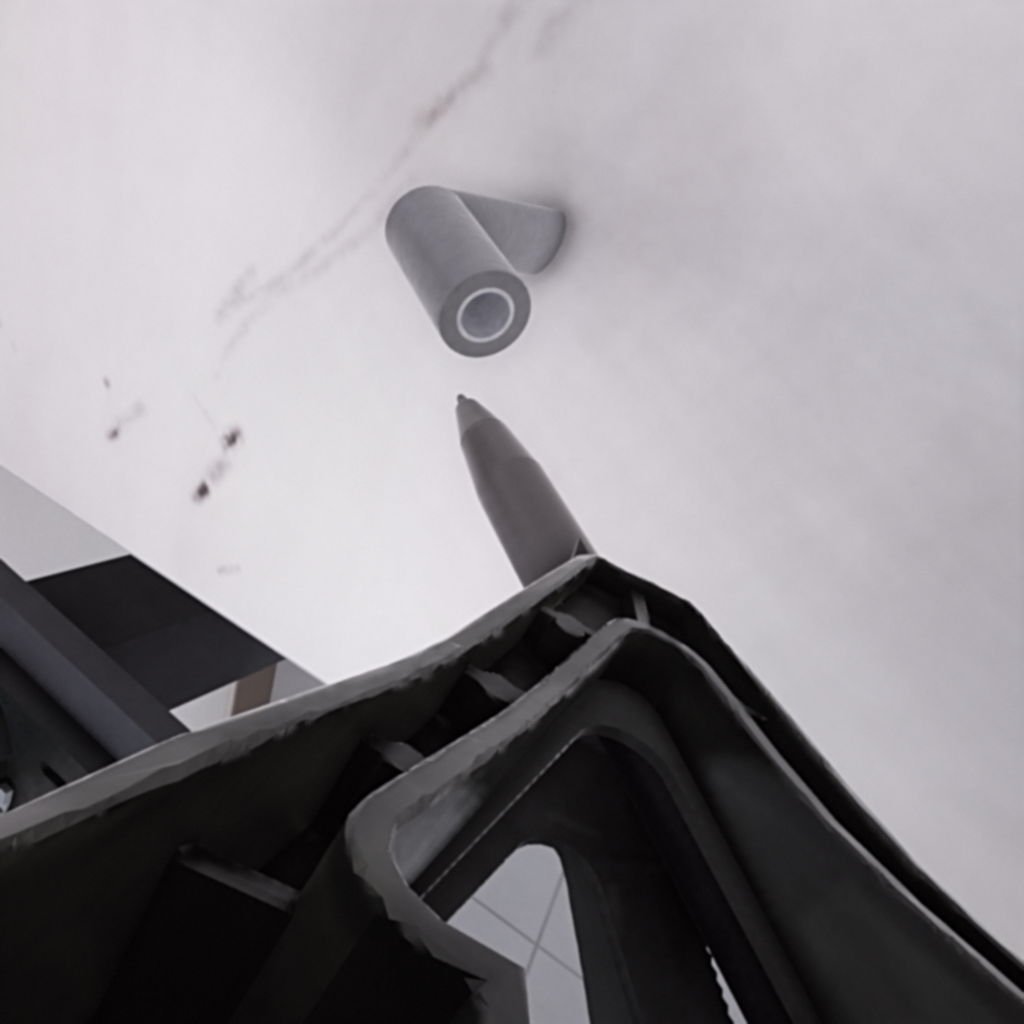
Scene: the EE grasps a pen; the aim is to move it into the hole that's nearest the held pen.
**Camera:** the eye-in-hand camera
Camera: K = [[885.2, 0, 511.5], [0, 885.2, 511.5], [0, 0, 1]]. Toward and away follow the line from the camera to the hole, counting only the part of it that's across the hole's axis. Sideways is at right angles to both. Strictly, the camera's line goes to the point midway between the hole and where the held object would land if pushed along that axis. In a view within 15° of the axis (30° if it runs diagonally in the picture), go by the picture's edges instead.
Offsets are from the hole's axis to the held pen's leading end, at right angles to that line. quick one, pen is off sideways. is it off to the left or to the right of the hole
to the left

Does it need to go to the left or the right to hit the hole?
right

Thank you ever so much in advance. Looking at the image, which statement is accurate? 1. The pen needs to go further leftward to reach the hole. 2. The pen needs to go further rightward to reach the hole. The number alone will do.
2

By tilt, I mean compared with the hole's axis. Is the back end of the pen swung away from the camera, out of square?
No
